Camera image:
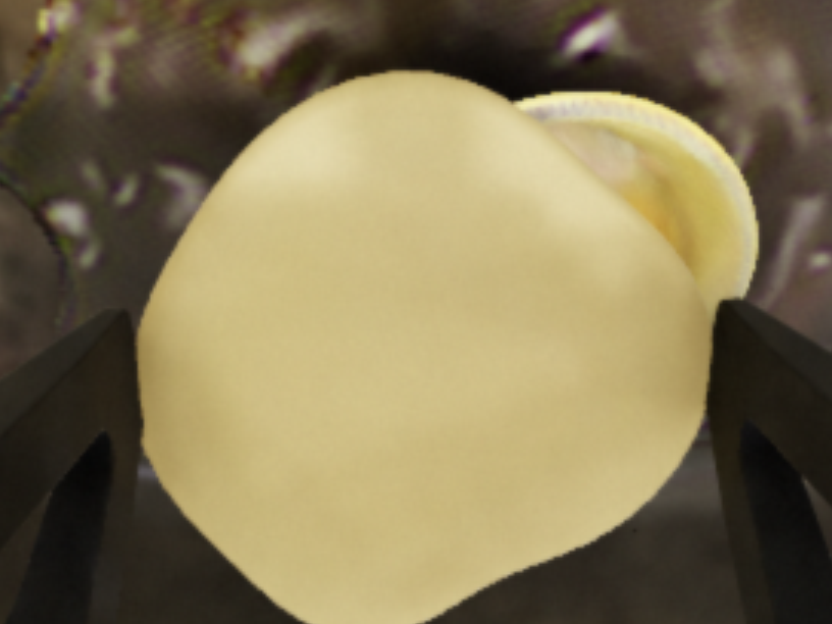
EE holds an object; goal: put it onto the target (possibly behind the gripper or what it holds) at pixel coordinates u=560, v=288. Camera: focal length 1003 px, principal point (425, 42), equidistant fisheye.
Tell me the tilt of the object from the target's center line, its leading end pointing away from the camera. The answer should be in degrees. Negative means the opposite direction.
11.4
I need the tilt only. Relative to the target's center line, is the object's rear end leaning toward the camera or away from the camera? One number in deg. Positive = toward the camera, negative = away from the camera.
11.4
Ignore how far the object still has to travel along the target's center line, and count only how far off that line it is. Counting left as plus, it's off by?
18 mm
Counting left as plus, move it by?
-18 mm
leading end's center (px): (426, 353)
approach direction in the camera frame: [-0.07, -0.42, 0.91]
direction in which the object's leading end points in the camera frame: [-0.01, -0.24, 0.97]
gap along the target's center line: 10 mm
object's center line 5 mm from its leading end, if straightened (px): (429, 382)
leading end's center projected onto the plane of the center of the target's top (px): (421, 298)
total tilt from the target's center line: 11.5 deg
